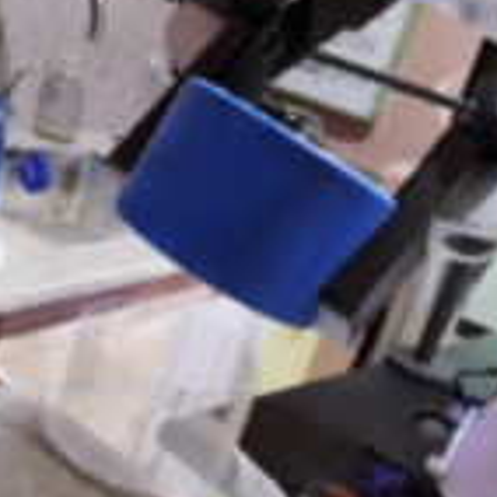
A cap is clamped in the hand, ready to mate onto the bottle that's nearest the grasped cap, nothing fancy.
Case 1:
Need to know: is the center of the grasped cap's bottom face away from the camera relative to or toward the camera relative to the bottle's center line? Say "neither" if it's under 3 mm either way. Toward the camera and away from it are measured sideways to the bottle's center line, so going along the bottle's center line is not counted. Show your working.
Leading end at (211, 266), bottle at (170, 341)
Gap along the axis ≈ 17.2 mm
Pushed straight on, it lands at (184, 349)
Its miss has a component of 3.4 px toward the camera
Scale that way ≈ 2.16 px/mm
Offset = 3.4 / 2.16 = 1.6 mm
Answer: neither
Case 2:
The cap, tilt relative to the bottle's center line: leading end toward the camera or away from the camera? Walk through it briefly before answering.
If it were straight, the cap would be seen about 72° from end-on
It's seen about 81° from end-on
Its rear end leans 81 - 72 = 9° away from the camera, so its leading end points toward the camera
Answer: toward
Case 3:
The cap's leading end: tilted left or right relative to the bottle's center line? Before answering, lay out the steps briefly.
Leading end at (211, 266)
20 mm back along its center line: (273, 170)
If it were straight, that would be at (246, 159)
The difference has a component of 29.2 px right
At about 5.83 px/mm, that's 29.2 / 5.83 = 5.0 mm
Its rear end leans asin(5.0 / 20) = 14° that way, so its leading end points left
Answer: left
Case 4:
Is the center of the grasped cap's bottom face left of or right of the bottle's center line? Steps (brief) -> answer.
Leading end at (211, 266), bottle at (170, 341)
Gap along the axis ≈ 17.2 mm
Pushed straight on, it lands at (184, 349)
Its miss has a component of 15.9 px right
Scale that way ≈ 5.32 px/mm
Offset = 15.9 / 5.32 = 3.0 mm
Answer: right
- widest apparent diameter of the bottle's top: 190 px
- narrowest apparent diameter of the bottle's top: 77 px
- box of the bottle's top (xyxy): [78, 298, 261, 393]
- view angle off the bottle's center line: 66°
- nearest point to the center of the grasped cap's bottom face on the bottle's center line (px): (196, 258)
